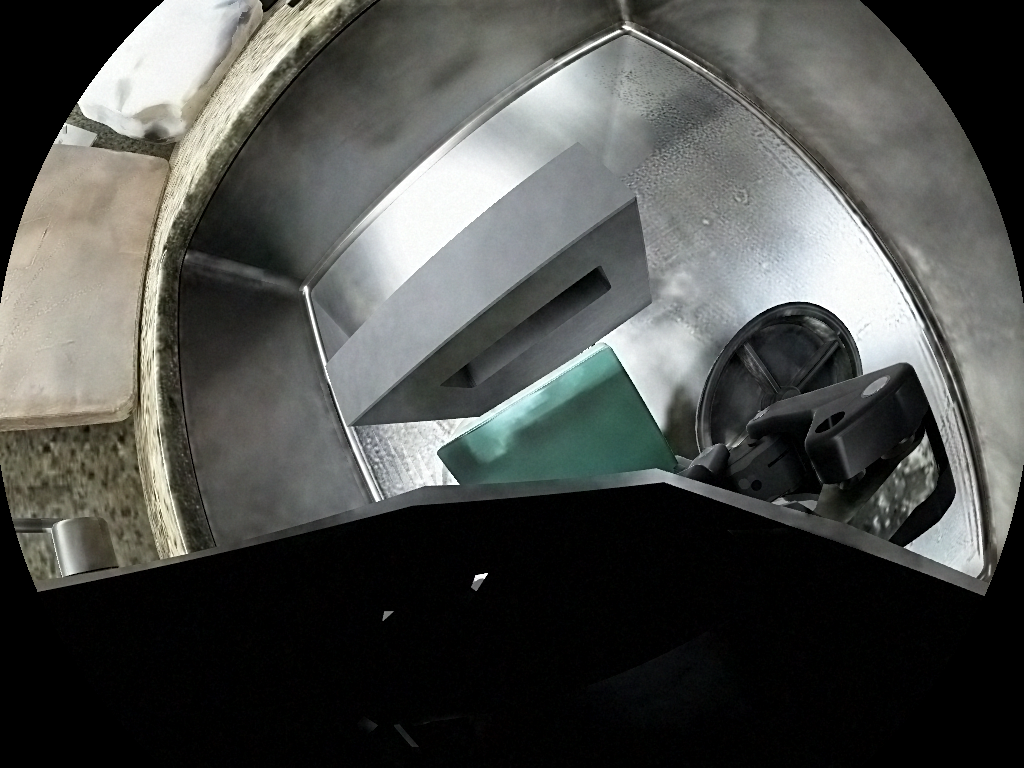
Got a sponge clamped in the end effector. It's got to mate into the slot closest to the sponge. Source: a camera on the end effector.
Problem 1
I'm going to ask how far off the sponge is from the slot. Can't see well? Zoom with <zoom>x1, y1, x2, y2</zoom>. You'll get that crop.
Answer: <zoom>300, 190, 720, 610</zoom>
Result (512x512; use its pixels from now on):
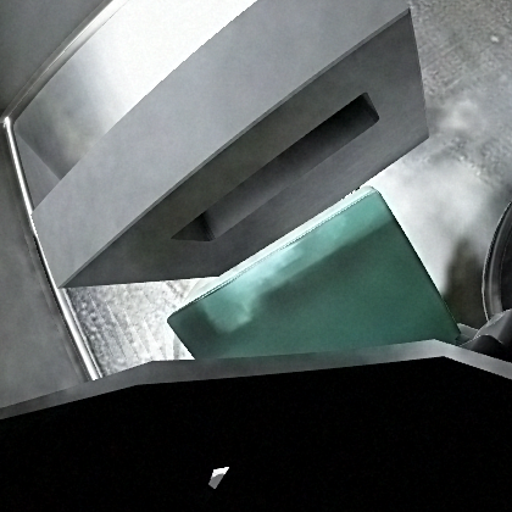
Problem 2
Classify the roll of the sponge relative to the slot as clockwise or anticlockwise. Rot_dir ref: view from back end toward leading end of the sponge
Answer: Clockwise
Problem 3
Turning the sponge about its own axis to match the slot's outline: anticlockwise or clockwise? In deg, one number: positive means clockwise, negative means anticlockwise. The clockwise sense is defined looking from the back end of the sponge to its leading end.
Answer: -4
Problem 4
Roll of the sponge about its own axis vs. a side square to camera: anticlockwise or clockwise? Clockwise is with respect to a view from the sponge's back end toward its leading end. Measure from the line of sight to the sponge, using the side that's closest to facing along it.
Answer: Anticlockwise
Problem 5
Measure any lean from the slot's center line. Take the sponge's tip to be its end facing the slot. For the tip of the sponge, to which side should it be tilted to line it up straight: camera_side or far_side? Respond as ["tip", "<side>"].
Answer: ["tip", "far_side"]
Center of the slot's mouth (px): (277, 176)
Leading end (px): (268, 248)
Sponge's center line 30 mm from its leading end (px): (322, 328)
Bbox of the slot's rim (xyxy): [168, 90, 380, 241]
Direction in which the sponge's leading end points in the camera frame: [-0.56, -0.82, -0.08]
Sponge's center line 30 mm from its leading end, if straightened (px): (320, 337)
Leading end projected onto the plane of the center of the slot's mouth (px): (239, 199)
